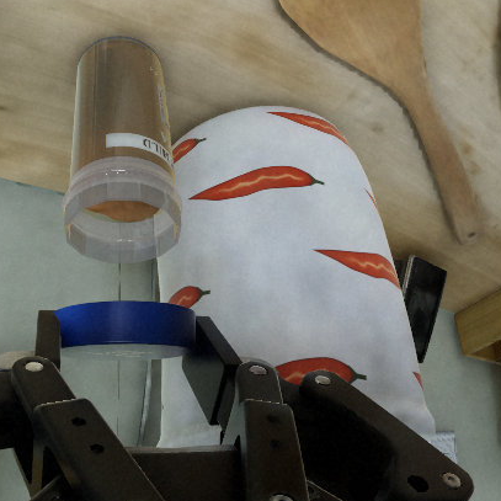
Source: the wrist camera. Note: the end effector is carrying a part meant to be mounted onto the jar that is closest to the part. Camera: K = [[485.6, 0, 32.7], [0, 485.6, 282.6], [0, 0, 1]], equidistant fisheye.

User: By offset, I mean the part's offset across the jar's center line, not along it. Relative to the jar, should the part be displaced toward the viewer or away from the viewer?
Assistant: Toward the viewer

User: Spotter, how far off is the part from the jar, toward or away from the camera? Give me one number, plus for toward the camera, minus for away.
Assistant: -2.5 mm

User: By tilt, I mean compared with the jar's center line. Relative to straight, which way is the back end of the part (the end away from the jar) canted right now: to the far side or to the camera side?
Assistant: Far side

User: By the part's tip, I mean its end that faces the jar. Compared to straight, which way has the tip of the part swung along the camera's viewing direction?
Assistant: Toward the camera

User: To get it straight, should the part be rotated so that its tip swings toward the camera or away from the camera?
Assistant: Away from the camera
